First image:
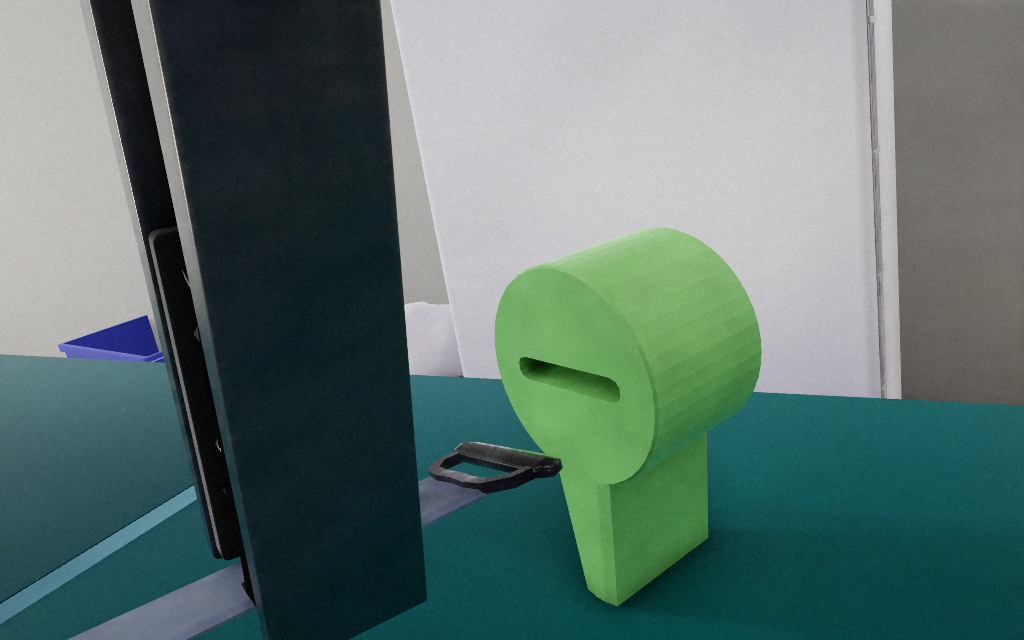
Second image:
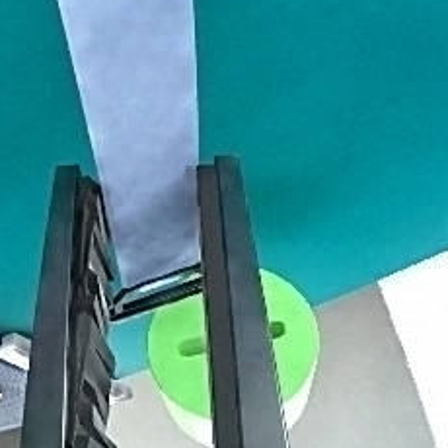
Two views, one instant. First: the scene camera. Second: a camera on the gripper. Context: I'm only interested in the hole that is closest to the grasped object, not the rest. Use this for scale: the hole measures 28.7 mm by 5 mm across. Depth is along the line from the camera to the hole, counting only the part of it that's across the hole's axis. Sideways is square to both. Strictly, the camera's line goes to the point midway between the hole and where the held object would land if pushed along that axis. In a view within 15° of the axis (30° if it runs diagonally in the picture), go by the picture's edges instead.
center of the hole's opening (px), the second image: (232, 338)
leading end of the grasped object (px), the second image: (165, 303)
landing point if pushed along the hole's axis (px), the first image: (619, 397)
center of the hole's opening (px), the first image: (566, 378)
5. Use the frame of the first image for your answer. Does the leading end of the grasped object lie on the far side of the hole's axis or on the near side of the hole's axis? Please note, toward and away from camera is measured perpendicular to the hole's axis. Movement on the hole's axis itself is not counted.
near side
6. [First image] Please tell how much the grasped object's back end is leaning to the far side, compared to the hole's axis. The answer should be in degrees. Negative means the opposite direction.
1
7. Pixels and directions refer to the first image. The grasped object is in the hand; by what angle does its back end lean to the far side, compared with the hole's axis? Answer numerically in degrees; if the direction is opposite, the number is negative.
1
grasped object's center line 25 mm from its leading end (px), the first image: (378, 519)
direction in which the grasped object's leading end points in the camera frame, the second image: [0.08, 0.56, 0.82]
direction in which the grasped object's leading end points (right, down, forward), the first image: [0.79, -0.28, 0.55]
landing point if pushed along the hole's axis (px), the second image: (178, 346)
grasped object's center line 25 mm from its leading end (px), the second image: (151, 244)
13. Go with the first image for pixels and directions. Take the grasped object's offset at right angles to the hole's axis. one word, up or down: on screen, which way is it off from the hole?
down
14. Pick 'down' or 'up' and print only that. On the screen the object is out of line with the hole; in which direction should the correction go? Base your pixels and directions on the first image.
up
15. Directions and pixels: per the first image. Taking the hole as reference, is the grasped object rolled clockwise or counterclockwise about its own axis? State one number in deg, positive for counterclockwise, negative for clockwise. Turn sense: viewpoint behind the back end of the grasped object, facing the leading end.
10
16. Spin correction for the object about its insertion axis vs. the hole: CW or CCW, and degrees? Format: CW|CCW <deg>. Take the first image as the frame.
CW 10
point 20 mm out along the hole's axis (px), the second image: (228, 304)
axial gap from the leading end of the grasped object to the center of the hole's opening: 24.7 mm
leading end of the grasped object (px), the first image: (515, 453)
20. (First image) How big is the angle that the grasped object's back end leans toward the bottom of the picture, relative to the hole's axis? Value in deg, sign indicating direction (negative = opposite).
-2
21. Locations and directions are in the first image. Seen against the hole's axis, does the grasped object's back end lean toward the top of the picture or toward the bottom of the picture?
up
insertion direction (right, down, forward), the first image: [0.76, -0.30, 0.57]
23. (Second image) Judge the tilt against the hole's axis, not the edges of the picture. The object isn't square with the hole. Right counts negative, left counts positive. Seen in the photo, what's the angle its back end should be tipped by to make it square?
2°
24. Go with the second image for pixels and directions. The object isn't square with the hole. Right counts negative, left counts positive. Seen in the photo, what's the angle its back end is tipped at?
-2°
